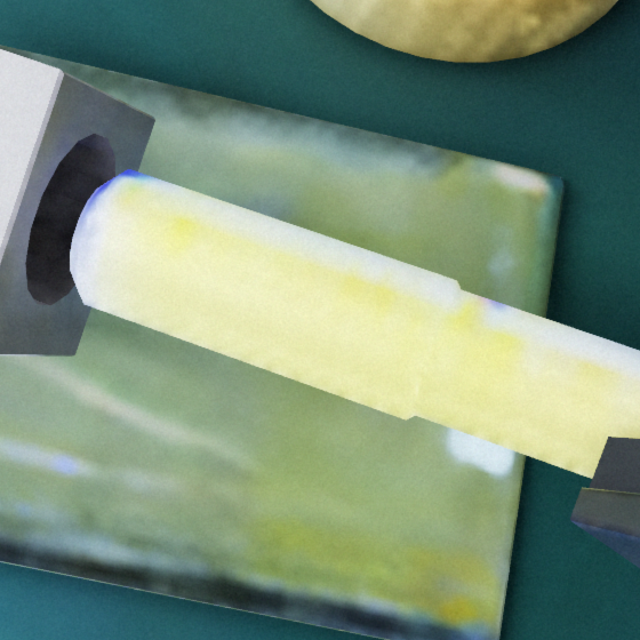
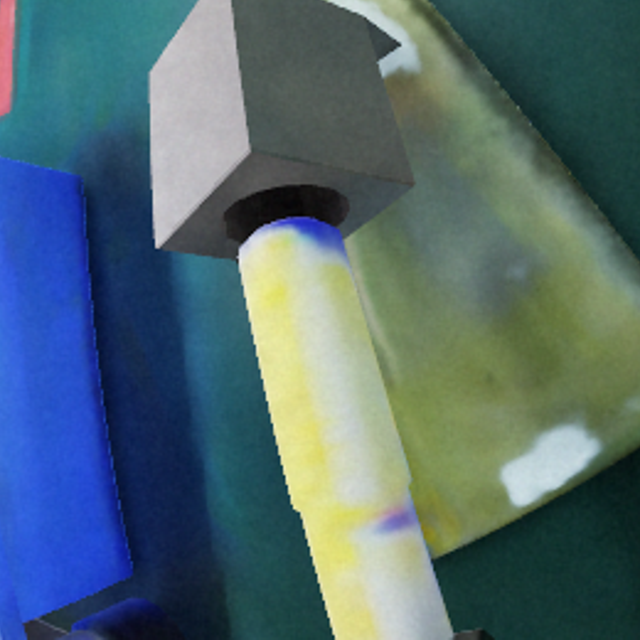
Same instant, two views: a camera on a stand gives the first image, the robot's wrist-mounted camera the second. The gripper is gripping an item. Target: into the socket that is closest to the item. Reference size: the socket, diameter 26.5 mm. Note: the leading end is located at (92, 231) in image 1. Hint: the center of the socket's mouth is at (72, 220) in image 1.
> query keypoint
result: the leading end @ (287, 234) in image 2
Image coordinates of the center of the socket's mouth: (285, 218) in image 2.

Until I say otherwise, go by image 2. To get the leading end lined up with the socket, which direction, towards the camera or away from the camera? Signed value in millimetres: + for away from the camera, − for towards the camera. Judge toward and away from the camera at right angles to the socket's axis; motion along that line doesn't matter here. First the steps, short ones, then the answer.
Image 2: leading end at (287, 234), socket at (285, 218)
Image 1: leading end at (92, 231), socket at (72, 220)
Let g be the gap along the axis, d the offset away from image 2's camera, and s the offset to the right in image 2
s ≈ -0.2 mm
In image 2 it looks 3.3 mm out along the axis: 0.89 g + 0.45 d = 3.3
In image 1 it looks 0.5 mm across the axis (down is positive): 0.77 d - 0.63 s = 0.5
Solving: g = 3.5 mm, d = 0.5 mm
Answer: -0.5
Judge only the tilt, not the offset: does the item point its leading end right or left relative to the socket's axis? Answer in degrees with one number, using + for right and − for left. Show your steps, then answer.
Leading end at (287, 234)
50 mm back along its center line: (348, 478)
If it were straight, that would be at (335, 481)
The difference has a component of 13.3 px right
At about 5.8 px/mm, that's 13.3 / 5.8 = 2.3 mm
Its tail end leans asin(2.3 / 50) = 3° that way, so its leading end points left
Answer: -3
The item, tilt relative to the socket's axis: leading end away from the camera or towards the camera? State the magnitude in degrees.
1° towards
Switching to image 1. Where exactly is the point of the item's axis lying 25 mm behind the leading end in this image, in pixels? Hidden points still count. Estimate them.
(248, 285)
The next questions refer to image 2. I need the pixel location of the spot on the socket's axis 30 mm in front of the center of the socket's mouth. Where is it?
(311, 358)
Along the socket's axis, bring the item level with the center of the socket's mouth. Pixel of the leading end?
(284, 219)
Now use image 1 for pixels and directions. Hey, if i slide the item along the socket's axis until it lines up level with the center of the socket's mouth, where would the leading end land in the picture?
(72, 223)
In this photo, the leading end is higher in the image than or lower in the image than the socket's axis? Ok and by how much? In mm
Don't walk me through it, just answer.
0.5 mm lower
